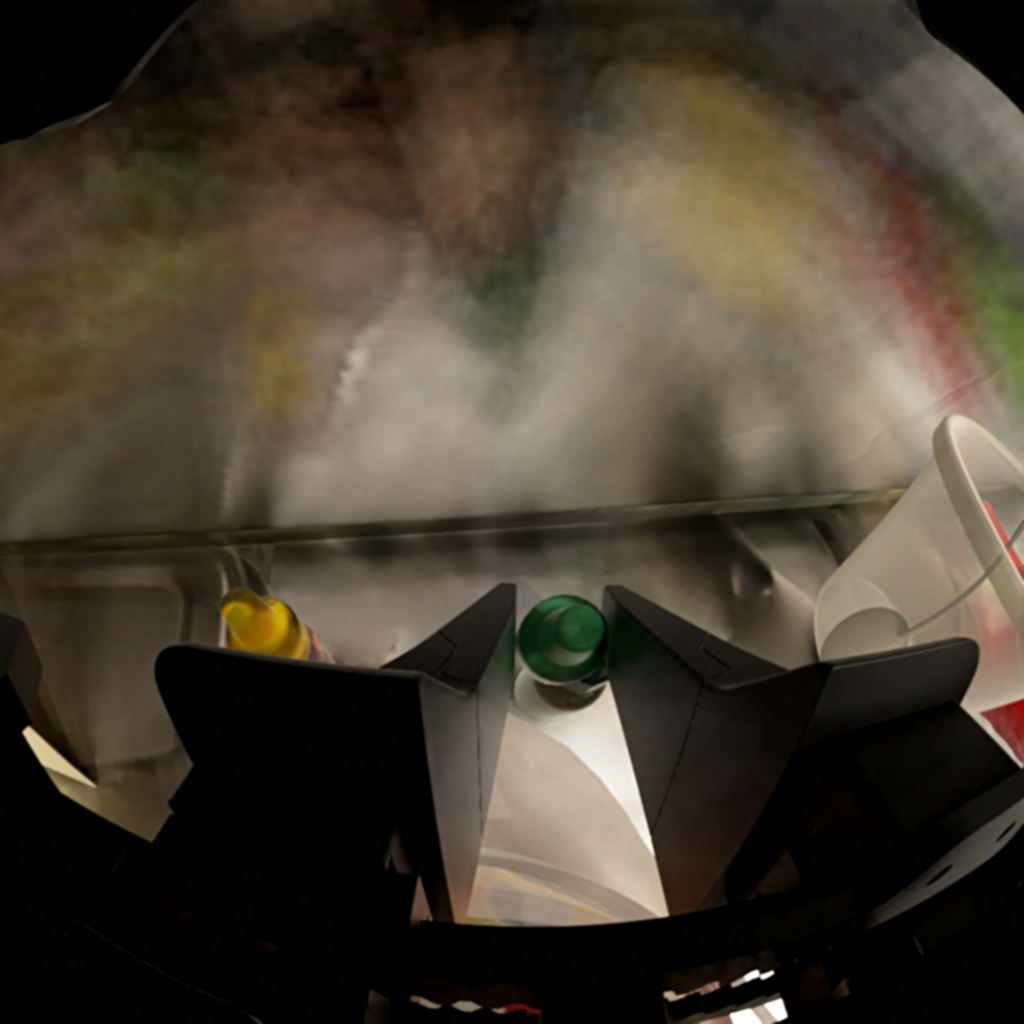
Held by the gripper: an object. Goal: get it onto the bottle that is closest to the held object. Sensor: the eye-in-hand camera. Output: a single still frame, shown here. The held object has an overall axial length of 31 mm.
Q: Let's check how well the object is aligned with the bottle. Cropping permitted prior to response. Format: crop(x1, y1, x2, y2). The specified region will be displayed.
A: crop(440, 470, 710, 740)
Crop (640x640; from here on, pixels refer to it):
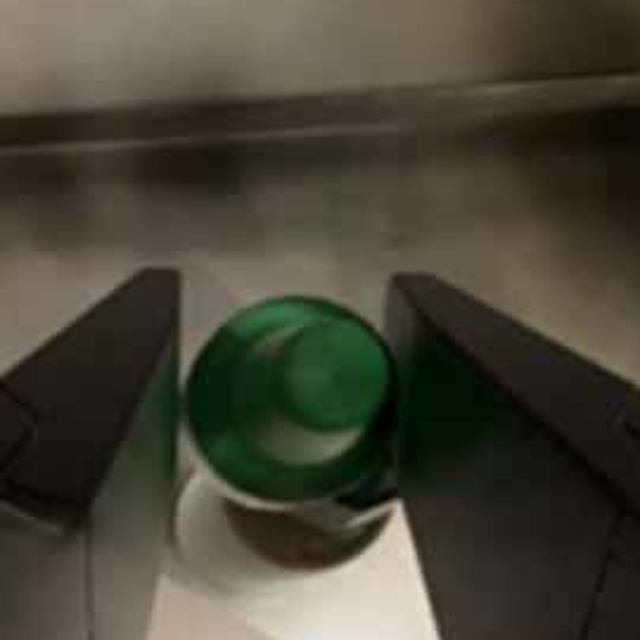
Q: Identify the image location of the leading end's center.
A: (277, 411)
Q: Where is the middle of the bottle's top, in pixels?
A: (358, 442)
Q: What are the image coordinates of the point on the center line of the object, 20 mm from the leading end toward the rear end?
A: (298, 386)
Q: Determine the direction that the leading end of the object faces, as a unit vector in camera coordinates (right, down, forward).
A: [0.01, 0.38, 0.92]
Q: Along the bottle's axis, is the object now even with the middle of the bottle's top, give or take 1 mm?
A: No
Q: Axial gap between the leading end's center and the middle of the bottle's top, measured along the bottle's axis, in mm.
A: 7.5 mm
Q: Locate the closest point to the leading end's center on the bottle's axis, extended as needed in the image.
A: (379, 423)
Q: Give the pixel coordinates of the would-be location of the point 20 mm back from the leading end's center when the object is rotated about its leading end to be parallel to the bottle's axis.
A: (329, 342)
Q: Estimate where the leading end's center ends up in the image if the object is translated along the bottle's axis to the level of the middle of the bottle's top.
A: (262, 431)
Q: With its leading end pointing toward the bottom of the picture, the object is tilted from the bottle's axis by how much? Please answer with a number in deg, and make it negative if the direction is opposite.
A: -11
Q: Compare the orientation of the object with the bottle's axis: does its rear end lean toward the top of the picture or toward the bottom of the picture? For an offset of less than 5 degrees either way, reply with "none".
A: Down
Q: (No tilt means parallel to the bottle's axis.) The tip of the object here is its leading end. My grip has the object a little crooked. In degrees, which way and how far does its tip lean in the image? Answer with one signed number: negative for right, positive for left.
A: -8°
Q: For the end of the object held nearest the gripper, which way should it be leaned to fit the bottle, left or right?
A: right
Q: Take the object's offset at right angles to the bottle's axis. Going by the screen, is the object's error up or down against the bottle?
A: The error is up on the screen.
